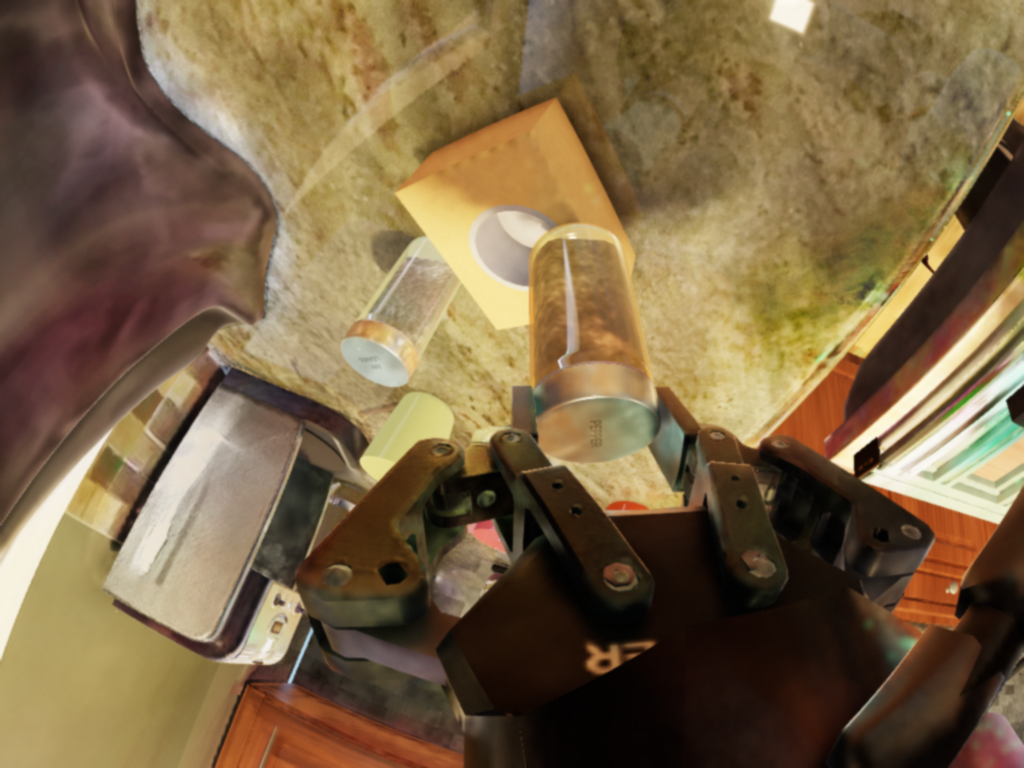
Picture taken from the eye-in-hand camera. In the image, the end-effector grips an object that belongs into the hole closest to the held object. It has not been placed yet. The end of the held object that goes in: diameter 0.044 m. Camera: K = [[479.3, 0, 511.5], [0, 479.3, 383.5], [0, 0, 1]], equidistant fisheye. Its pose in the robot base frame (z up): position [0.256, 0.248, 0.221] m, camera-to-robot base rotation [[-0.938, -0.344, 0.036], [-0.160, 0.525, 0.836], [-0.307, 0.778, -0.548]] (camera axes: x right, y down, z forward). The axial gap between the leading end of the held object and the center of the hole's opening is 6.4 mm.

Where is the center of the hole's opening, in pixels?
(519, 250)

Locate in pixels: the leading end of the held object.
(576, 259)

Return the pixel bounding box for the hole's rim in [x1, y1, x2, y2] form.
[475, 211, 566, 286]

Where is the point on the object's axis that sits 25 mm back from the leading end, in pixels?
(581, 296)

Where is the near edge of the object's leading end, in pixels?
(593, 222)

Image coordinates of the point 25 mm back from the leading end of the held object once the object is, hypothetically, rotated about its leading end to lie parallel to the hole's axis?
(563, 295)

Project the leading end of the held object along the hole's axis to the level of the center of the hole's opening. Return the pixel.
(579, 251)

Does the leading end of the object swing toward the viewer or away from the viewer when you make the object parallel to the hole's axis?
toward

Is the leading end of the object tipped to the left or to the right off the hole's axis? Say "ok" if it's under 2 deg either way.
left

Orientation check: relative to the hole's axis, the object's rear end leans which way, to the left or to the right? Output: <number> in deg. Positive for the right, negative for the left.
16

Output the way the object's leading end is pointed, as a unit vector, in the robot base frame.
[0.28, 0.08, -0.96]

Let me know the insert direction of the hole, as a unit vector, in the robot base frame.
[0.00, 0.00, -1.00]

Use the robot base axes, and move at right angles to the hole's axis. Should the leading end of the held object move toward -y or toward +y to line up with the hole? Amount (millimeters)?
12.5 mm +y

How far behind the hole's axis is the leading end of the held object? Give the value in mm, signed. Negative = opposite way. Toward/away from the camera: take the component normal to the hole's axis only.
-14.8

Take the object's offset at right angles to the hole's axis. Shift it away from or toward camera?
Away

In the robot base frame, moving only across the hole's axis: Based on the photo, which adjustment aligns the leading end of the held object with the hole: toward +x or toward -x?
+x
